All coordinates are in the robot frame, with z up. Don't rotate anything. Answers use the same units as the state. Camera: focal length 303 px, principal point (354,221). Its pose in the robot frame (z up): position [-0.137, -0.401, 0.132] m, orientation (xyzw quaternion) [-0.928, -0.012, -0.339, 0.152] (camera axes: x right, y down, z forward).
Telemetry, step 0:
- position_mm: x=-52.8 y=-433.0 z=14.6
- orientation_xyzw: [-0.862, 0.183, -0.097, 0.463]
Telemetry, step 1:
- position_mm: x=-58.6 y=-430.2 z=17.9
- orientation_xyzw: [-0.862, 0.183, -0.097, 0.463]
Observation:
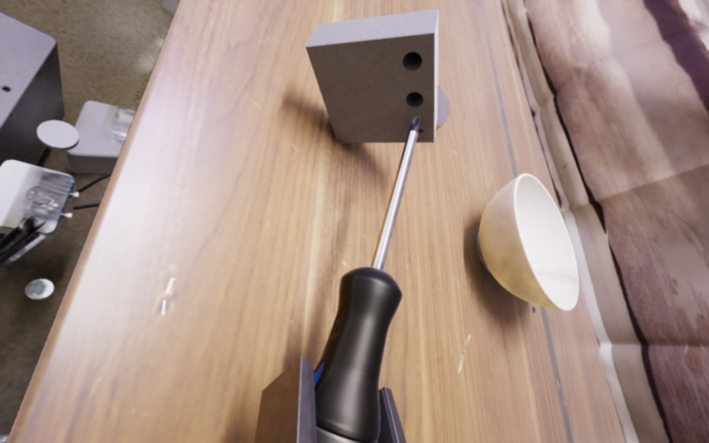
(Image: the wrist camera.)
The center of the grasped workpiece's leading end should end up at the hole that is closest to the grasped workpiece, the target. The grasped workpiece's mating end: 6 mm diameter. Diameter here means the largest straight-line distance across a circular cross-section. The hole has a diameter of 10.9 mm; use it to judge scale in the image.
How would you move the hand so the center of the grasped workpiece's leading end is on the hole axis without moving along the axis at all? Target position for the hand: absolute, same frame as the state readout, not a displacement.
x=-60.1 y=-429.6 z=14.1
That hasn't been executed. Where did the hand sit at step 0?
x=-52.8 y=-433.0 z=14.6
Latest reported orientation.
[-0.862, 0.183, -0.097, 0.463]
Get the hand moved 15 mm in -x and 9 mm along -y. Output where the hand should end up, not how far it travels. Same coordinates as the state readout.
x=-73.6 y=-439.2 z=17.9
